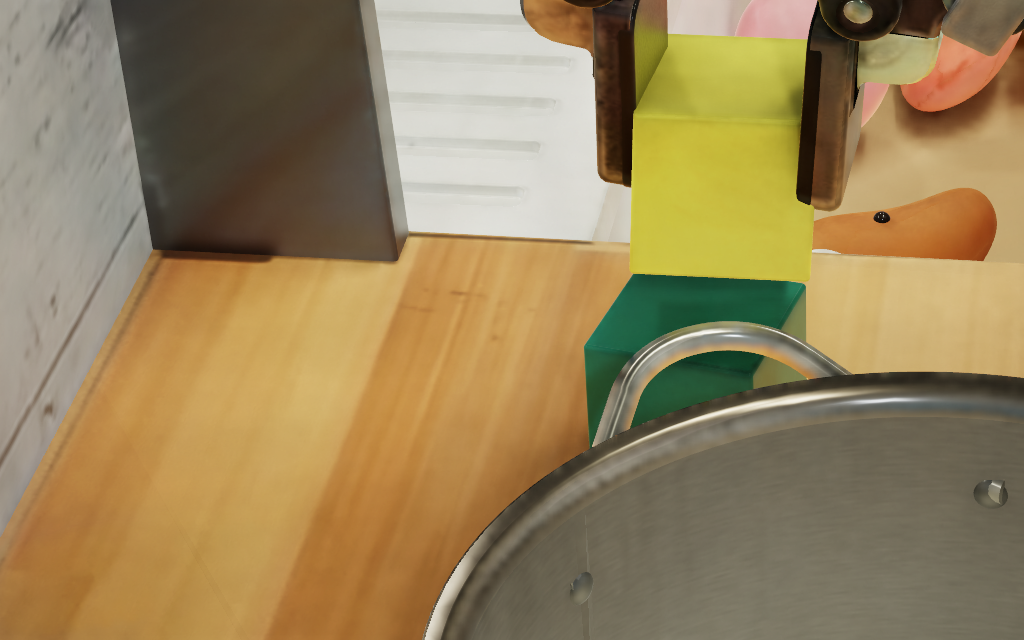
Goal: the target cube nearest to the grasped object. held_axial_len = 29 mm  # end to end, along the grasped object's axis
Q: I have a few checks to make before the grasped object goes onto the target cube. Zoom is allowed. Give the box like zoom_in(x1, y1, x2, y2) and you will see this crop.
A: zoom_in(440, 0, 990, 550)
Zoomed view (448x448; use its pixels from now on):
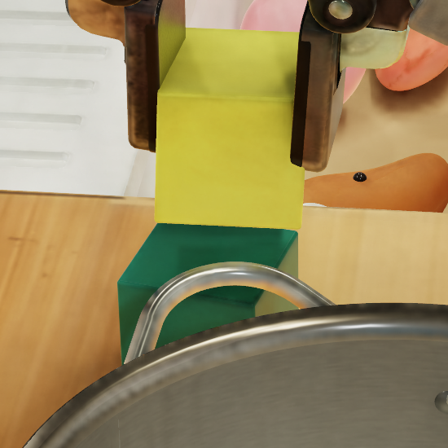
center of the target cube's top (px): (208, 255)
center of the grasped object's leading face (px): (229, 190)
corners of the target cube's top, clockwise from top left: (165, 207), (299, 229), (254, 305), (114, 281)
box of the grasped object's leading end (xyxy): [154, 152, 302, 231]
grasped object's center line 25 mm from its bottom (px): (234, 80)
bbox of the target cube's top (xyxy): [114, 207, 299, 305]
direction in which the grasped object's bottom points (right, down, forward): [0.00, 0.85, 0.53]
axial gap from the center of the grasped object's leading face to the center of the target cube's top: 14 mm
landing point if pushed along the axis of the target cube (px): (231, 249)
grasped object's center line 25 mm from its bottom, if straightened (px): (227, 81)

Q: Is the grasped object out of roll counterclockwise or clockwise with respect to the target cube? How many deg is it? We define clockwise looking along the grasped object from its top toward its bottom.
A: counterclockwise, 17.0°

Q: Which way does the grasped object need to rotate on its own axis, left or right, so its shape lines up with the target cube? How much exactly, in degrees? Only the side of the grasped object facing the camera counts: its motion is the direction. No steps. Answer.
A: left, 17.0°

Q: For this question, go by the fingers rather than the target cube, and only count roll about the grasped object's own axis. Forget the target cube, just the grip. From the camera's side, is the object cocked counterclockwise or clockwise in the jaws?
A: counterclockwise

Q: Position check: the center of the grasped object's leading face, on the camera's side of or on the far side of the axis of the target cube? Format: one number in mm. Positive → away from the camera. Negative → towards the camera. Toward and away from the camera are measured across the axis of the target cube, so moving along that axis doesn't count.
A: 2

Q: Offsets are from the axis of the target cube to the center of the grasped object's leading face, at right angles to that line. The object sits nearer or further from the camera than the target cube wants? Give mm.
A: Further, 2 mm.

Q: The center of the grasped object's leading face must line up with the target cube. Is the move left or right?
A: left

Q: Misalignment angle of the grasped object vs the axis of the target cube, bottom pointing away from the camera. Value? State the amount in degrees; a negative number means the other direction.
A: -0.8

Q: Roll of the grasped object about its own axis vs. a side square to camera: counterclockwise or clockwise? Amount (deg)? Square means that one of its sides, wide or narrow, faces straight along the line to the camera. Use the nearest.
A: clockwise, 0.7°

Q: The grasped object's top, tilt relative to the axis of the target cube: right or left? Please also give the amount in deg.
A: right, 3.3°
